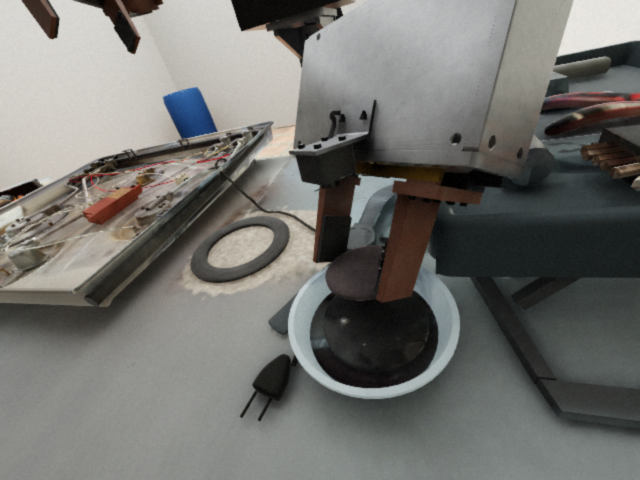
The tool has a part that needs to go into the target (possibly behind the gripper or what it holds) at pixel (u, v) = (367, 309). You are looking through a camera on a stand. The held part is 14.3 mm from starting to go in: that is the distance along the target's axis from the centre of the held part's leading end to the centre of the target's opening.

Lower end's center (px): (366, 272)
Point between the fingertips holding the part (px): (356, 275)
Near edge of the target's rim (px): (379, 388)
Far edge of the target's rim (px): (359, 259)
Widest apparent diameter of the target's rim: 158 px
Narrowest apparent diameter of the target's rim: 130 px
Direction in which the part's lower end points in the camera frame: [0.26, 0.84, 0.47]
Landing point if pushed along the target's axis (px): (368, 286)

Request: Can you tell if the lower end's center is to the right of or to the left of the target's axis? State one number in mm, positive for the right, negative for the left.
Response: 3.1

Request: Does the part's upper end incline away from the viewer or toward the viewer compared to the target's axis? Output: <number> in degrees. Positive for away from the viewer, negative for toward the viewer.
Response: 7

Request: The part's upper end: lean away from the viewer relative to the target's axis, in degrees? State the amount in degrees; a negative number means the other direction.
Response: 7

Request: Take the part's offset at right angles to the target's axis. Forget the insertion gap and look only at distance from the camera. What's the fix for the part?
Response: Move it toward the camera.

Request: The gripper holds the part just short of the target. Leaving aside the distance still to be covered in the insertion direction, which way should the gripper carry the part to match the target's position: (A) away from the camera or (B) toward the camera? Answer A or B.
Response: B

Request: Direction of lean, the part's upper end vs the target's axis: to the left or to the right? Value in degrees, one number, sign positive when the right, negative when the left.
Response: -3

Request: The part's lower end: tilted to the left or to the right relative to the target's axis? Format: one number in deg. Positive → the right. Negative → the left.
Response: 3
